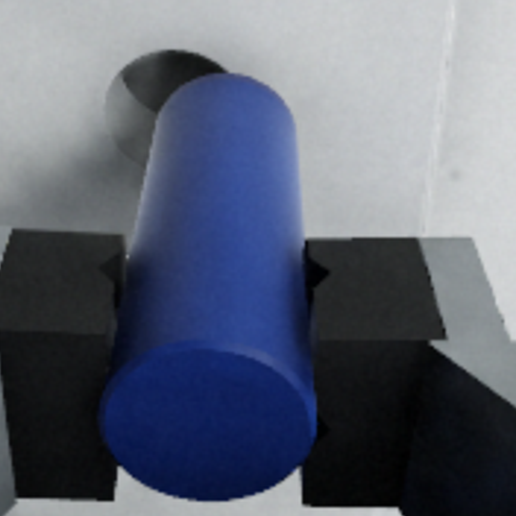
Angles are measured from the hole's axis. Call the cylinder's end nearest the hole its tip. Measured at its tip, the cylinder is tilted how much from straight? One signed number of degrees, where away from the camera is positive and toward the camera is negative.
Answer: +5°
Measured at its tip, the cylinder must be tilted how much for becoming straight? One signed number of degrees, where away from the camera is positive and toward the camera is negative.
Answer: -5°
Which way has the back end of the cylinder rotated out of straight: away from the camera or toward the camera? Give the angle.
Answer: Toward the camera, 5°
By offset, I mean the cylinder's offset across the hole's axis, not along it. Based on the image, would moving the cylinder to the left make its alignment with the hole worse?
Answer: No
